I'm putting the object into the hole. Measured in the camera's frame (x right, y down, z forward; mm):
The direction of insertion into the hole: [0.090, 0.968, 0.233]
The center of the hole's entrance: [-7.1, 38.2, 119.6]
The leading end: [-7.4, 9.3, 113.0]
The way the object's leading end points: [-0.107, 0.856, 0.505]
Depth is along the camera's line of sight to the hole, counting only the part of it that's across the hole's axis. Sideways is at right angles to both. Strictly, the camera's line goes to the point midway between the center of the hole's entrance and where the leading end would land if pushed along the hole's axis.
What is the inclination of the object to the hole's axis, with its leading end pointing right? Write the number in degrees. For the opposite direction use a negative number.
-9.2
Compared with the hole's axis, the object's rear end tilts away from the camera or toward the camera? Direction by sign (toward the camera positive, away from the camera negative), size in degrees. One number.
18.3
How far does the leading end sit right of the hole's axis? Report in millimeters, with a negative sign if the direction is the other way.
2.3
